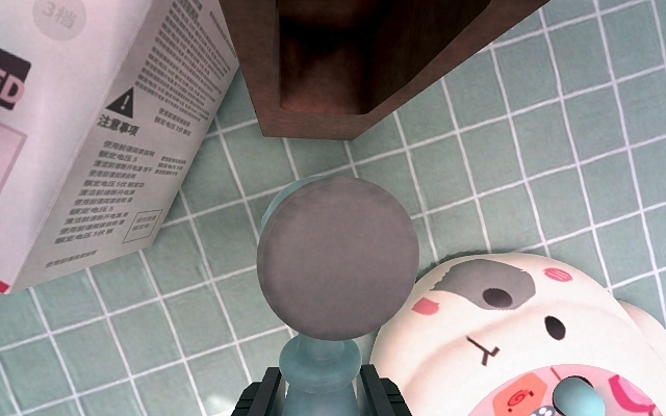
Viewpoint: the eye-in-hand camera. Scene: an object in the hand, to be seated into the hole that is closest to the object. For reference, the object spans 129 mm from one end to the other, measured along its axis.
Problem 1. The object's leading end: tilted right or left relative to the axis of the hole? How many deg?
0°

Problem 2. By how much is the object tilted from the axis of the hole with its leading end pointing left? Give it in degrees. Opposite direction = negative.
0

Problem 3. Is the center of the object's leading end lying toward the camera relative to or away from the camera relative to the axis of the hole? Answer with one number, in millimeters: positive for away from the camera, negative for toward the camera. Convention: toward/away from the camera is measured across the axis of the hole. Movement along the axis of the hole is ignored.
+5

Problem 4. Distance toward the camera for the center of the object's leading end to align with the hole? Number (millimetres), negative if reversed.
+5

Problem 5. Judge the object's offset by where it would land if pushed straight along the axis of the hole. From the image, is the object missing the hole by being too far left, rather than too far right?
Yes

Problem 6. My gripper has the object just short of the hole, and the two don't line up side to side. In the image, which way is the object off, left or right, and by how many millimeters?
Left, 7 mm

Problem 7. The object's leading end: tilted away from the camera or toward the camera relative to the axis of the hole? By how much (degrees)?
toward, 1°

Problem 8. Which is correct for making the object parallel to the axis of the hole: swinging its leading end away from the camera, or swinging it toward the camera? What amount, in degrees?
away, 1°
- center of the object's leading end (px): (320, 176)
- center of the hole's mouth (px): (344, 75)
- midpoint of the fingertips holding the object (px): (320, 400)
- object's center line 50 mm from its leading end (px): (319, 323)
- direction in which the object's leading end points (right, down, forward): [0.01, -1.00, -0.08]
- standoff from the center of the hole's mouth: 30 mm
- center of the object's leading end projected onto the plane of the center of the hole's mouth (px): (320, 82)
